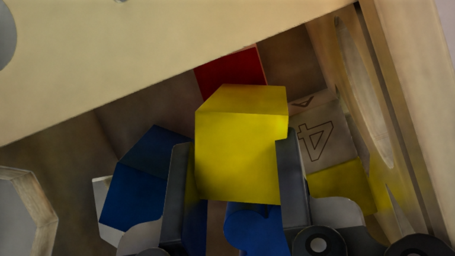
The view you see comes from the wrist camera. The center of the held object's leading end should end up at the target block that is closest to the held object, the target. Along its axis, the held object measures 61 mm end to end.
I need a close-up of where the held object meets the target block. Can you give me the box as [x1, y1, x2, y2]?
[140, 30, 360, 250]
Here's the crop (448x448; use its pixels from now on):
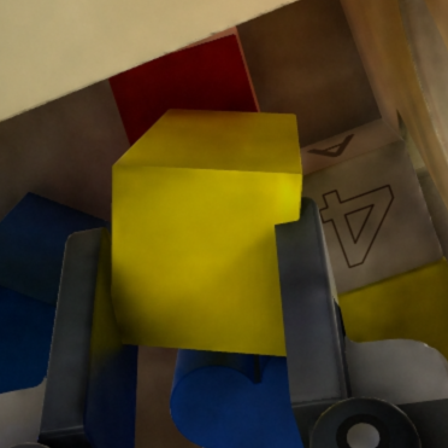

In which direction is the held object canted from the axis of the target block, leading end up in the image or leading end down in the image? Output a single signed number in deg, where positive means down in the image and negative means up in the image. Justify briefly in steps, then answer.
Leading end at (228, 178)
50 mm back along its center line: (208, 251)
If it were straight, that would be at (224, 252)
The difference has a component of 0.3 px up in the image
At about 5.85 px/mm, that's 0.3 / 5.85 = 0.1 mm
Its rear end leans asin(0.1 / 50) = 0° that way
Answer: 0

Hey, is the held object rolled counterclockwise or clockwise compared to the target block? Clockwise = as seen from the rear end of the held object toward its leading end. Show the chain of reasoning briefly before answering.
Across its leading end, its midline runs from (166, 175) to (291, 182)
Matched to the target block, that would run from (169, 194) to (289, 162)
So it's rolled about 19° clockwise
Answer: clockwise

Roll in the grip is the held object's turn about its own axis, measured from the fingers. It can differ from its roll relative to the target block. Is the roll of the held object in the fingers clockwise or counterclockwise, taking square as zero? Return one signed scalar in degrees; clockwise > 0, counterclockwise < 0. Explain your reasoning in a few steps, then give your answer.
Across its leading end, its midline runs from (166, 175) to (291, 182)
Square in the fingers, that would run from (168, 189) to (290, 167)
So it's rolled about 14° clockwise
Answer: +14

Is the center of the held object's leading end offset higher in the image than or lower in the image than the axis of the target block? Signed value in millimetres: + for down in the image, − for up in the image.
-0.6

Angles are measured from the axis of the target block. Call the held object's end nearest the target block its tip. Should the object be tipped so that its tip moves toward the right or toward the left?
Its tip should move toward the left.

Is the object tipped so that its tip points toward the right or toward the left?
Its tip points toward the right.
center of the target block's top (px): (208, 180)
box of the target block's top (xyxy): [106, 34, 296, 309]
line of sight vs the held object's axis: 14°
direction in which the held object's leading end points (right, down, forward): [0.13, -0.26, 0.96]

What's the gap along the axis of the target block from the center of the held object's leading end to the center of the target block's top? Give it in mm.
Unclear when looking along the axis: roughly 0 to 8 mm. A side view would settle it.
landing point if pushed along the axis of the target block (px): (228, 177)
